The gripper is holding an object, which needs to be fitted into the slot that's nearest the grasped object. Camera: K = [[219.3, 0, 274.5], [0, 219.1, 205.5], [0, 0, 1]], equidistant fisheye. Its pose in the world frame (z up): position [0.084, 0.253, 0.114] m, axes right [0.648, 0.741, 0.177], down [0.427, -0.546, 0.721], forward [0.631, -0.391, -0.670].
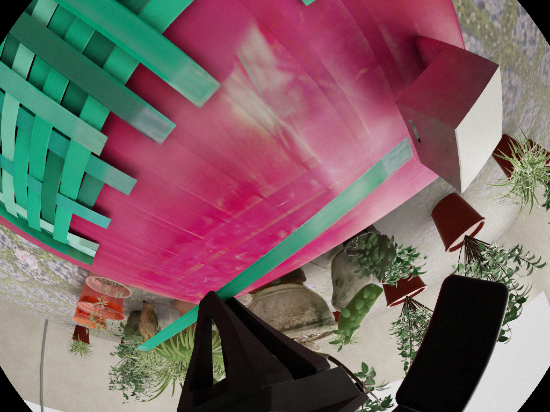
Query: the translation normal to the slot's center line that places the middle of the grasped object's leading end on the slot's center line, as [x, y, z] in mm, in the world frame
[-5.6, -0.2, 0.2]

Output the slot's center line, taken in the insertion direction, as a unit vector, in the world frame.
[-0.04, 0.98, -0.20]

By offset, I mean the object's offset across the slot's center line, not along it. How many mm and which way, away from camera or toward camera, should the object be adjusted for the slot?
4.6 mm toward the camera.

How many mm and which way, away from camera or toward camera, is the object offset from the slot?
4.6 mm away from the camera.

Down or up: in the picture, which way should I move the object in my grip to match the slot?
up

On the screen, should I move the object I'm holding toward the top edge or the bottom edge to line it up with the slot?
top

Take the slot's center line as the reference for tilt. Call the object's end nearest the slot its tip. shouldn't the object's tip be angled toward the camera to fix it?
yes

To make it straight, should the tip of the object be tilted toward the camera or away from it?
The tip should be tilted 1.7° toward the camera.

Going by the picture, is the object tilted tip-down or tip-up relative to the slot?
tip-down

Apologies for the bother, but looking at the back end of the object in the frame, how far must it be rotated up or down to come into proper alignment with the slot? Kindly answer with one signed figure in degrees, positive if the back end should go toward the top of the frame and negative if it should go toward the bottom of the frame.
-4.4°
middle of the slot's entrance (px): (415, 131)
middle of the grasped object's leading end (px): (411, 146)
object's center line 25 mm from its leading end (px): (377, 177)
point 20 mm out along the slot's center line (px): (391, 158)
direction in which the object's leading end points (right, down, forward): [0.72, -0.64, -0.26]
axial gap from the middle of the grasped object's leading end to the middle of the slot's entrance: 6.2 mm
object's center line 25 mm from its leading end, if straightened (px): (379, 180)
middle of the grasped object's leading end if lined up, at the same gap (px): (408, 140)
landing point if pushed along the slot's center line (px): (418, 138)
